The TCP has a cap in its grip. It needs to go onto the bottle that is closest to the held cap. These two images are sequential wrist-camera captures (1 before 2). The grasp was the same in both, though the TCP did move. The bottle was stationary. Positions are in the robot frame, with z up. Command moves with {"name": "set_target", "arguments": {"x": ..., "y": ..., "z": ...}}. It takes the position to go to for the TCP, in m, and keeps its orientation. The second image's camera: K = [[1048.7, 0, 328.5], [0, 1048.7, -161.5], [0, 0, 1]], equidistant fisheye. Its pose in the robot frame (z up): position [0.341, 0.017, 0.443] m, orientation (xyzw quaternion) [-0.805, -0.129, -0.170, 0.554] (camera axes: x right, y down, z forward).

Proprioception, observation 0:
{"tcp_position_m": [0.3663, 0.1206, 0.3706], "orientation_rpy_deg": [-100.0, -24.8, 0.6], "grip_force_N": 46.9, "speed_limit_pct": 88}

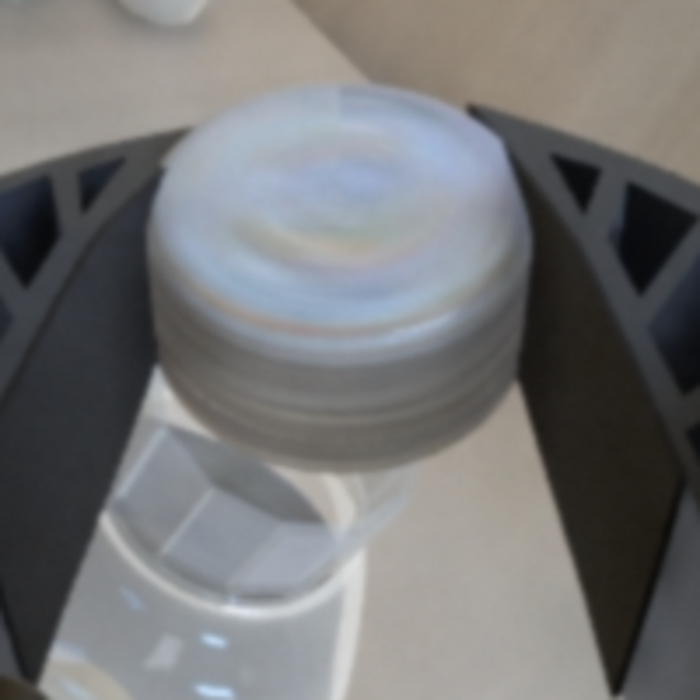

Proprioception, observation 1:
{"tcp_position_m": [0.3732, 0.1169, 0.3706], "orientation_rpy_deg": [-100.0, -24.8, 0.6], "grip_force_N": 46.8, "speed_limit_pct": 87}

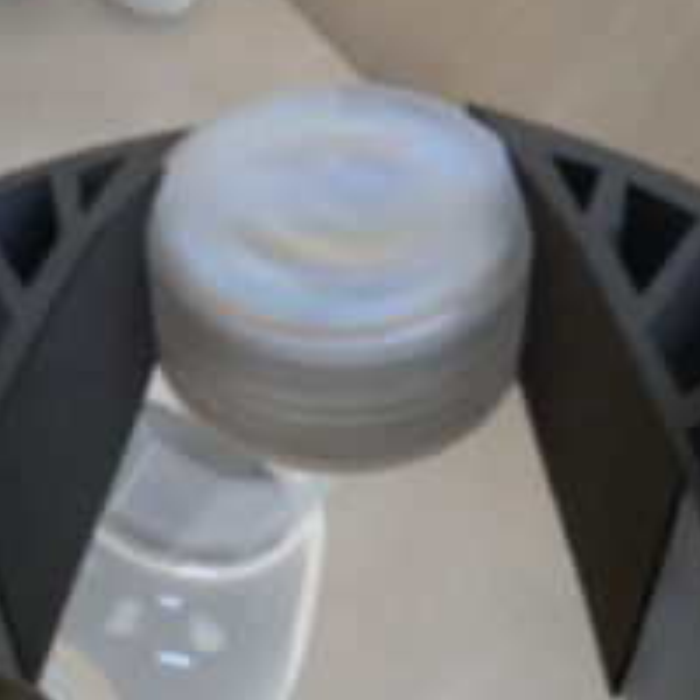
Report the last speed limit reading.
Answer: 87%
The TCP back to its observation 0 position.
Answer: {"name": "set_target", "arguments": {"x": 0.3663, "y": 0.1206, "z": 0.3706}}
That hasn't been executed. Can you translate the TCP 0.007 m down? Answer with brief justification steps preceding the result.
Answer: Now at [0.3732, 0.1169, 0.3706]
Move by [0.0000, 0.0000, -0.0070]
x: 0.3732 + 0.0000 = 0.3732
y: 0.1169 + 0.0000 = 0.1169
z: 0.3706 - 0.0070 = 0.3636
Answer: {"name": "set_target", "arguments": {"x": 0.3732, "y": 0.1169, "z": 0.3636}}
